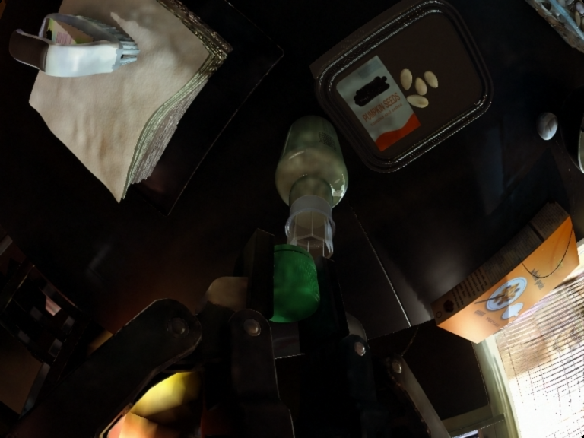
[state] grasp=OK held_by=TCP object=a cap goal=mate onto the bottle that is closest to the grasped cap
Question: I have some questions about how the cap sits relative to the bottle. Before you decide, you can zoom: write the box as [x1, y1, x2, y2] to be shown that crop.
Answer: [220, 180, 370, 330]
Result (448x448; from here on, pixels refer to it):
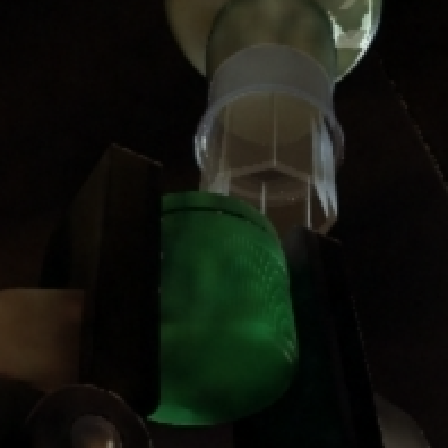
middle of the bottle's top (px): (267, 214)
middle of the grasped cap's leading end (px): (192, 255)
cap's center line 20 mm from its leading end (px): (198, 372)
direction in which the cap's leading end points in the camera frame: [-0.06, -0.59, 0.81]
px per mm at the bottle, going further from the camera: 4.9
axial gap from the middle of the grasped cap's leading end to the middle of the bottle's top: 7.3 mm
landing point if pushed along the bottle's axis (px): (197, 219)
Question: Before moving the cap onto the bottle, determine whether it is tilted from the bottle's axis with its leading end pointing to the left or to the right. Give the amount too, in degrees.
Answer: left, 8°
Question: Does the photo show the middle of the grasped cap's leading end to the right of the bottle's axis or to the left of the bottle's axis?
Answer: left
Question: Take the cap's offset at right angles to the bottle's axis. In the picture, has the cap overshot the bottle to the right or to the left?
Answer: It has overshot to the left.
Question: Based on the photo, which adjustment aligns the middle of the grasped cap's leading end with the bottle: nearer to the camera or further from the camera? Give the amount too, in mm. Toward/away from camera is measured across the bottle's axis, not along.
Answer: nearer, 2.3 mm
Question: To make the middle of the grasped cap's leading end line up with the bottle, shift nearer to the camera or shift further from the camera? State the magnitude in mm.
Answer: nearer, 2.3 mm
